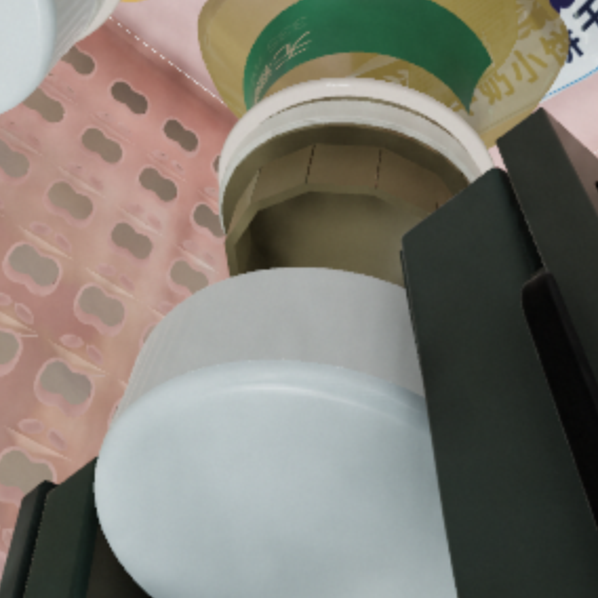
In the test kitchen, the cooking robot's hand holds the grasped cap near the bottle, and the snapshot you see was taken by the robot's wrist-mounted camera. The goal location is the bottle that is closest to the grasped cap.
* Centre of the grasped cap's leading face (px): (322, 425)
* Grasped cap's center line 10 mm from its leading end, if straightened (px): (308, 527)
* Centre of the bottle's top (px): (344, 274)
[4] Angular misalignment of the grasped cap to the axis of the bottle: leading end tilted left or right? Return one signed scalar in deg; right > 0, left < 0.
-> 1
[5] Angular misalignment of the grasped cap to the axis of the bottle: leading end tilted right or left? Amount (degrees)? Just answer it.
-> Right, 1°
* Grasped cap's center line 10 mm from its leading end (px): (307, 513)
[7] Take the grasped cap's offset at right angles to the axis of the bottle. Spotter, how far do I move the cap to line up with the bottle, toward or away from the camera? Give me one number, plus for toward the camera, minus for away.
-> -9.5 mm
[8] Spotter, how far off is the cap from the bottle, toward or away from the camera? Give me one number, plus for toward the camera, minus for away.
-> +9.5 mm
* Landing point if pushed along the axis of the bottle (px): (350, 226)
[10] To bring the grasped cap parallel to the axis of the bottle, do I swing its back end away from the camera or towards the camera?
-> Away
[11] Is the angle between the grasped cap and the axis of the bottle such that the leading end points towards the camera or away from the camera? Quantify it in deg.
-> Away, 12°
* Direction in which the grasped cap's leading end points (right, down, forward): [0.15, -0.45, 0.88]
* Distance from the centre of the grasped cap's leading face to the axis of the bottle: 9.5 mm
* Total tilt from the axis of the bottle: 12°
